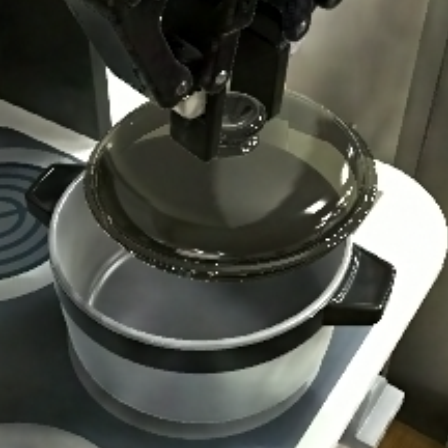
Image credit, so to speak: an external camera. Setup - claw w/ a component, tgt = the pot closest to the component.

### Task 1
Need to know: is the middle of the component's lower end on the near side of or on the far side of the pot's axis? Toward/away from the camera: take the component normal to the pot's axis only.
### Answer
far side

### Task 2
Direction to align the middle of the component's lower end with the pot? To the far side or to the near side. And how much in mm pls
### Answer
near side, 14.7 mm

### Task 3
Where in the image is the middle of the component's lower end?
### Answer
(228, 186)

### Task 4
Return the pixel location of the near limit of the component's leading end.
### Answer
(229, 283)

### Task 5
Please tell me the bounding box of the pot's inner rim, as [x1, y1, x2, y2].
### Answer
[55, 134, 344, 339]

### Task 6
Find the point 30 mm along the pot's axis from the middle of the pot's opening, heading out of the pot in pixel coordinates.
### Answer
(198, 167)

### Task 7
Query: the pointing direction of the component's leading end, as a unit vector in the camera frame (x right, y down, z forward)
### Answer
[0.06, 0.77, 0.64]

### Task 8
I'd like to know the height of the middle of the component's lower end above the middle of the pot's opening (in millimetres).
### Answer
7.7 mm

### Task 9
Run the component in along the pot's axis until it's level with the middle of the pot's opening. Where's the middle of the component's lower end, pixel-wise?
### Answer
(228, 199)

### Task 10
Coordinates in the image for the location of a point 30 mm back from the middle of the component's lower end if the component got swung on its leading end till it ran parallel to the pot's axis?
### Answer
(230, 129)
